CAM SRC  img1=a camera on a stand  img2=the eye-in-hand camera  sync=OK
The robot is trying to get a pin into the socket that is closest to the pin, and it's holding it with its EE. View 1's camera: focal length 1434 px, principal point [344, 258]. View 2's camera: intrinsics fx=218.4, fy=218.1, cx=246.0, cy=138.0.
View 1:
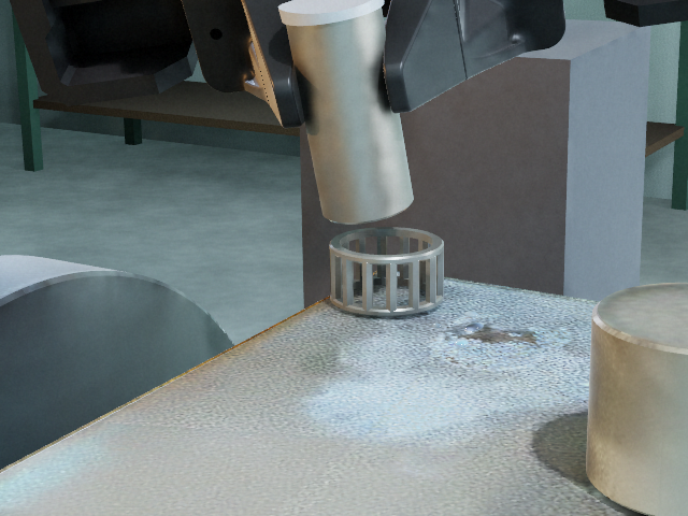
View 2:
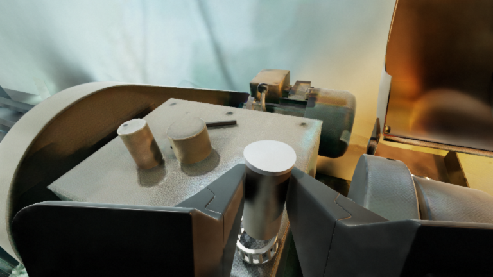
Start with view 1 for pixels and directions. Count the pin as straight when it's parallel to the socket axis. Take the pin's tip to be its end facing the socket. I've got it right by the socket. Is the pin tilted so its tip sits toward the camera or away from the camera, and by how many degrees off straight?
Tip away from the camera, 5°
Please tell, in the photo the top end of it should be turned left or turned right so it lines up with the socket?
right
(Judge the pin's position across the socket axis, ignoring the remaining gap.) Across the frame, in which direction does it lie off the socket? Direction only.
left
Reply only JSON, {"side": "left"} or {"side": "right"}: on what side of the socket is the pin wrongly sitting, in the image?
{"side": "left"}
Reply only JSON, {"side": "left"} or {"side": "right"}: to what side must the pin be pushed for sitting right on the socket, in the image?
{"side": "right"}
